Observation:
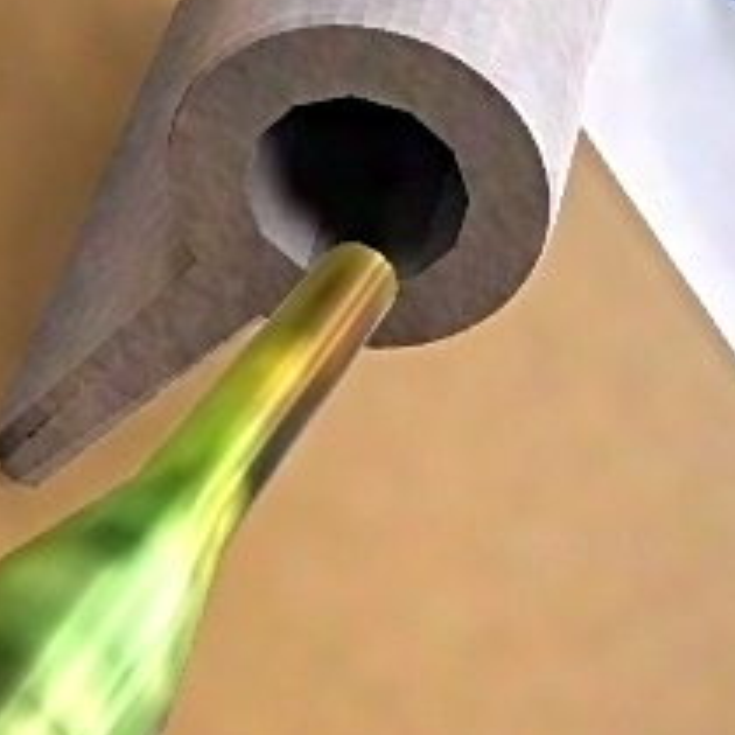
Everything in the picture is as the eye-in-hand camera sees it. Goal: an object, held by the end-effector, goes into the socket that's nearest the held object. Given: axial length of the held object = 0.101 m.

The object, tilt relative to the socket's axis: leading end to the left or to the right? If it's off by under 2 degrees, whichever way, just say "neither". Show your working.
Leading end at [358, 279]
20 mm back along its center line: [132, 569]
If it were straight, that would be at [244, 628]
The difference has a component of 124.6 px to the left
At about 29.67 px/mm, that's 124.6 / 29.67 = 4.2 mm
Its tail end leans asin(4.2 / 20) = 12° that way, so its leading end points to the right
So: Right

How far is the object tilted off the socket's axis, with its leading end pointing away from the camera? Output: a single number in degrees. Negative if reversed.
2

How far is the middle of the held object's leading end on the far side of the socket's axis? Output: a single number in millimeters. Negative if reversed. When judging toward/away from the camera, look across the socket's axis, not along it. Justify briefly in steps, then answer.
Leading end at [358, 279], socket at [355, 193]
Gap along the axis ≈ 6.6 mm
Pushed straight in, it lands at [390, 180]
Its miss has a component of 22.9 px nearer to the camera
Scale that way ≈ 20.75 px/mm
Offset = 22.9 / 20.75 = 1.1 mm
So: -1.1

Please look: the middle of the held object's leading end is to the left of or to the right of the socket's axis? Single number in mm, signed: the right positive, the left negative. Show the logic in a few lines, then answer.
Leading end at [358, 279], socket at [355, 193]
Gap along the axis ≈ 6.6 mm
Pushed straight in, it lands at [390, 180]
Its miss has a component of 29.2 px to the right
Scale that way ≈ 25.35 px/mm
Offset = 29.2 / 25.35 = 1.2 mm
So: 1.2
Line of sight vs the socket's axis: 36 degrees
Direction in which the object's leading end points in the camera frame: [0.46, -0.57, 0.68]
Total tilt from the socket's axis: 12 degrees
